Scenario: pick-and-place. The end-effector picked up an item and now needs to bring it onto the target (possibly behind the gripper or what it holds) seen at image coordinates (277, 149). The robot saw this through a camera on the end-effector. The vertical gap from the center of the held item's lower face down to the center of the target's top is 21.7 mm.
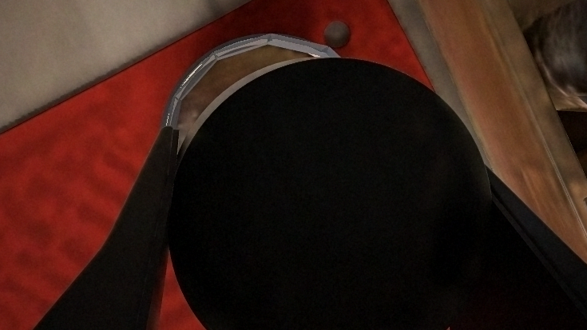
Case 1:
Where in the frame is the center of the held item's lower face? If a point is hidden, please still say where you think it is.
(320, 208)
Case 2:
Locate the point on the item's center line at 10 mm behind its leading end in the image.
(334, 221)
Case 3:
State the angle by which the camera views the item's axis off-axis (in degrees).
17°
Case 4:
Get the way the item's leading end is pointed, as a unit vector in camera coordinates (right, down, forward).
[-0.17, -0.13, 0.98]
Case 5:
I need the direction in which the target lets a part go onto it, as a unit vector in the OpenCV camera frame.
[-0.11, -0.08, 0.99]
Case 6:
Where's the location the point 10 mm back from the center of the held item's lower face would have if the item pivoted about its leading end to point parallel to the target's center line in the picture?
(330, 218)
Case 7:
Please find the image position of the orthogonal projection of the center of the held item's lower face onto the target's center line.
(288, 157)
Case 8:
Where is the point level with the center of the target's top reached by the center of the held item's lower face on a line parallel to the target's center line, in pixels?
(304, 192)
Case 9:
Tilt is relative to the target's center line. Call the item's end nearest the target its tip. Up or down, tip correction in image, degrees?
Down 3°
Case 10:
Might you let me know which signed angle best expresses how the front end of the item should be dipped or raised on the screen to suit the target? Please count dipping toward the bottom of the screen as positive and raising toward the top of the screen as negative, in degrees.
+3°
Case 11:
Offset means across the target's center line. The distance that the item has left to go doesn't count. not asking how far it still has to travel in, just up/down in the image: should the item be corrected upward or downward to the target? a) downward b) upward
b
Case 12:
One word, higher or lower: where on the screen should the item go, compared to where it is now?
higher
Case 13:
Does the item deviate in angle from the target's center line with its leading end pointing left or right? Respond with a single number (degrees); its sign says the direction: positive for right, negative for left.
-4
